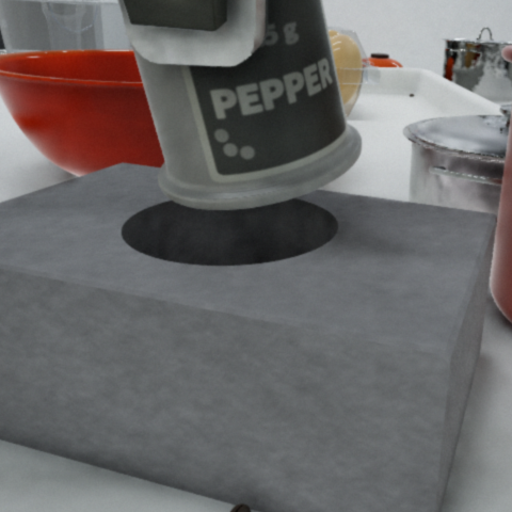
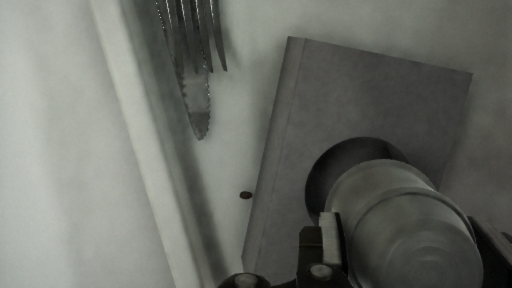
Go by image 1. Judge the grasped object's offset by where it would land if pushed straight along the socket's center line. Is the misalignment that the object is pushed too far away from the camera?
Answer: Yes

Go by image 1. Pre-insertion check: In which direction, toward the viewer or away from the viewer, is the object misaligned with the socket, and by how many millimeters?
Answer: Away from the viewer, 3.1 mm

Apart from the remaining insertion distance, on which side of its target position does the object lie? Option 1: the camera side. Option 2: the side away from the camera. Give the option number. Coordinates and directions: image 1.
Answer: 2

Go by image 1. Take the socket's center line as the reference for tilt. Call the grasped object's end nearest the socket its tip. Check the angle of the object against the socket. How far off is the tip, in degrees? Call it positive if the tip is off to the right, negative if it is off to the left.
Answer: +12°

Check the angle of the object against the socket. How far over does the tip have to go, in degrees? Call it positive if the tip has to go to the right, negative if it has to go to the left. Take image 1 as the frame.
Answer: -12°

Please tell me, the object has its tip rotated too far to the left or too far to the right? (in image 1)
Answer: Too far to the right.

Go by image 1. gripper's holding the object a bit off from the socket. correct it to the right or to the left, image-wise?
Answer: to the left

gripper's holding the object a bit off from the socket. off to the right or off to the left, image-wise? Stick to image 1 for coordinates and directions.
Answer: to the right

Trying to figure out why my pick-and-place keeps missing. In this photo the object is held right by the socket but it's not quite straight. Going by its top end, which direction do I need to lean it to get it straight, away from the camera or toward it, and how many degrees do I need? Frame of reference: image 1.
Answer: Away from the camera, 8°

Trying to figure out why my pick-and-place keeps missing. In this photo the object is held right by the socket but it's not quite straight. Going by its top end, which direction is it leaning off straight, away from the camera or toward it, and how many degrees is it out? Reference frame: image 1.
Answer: Toward the camera, 8°

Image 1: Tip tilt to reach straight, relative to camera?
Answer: 8° toward the camera.
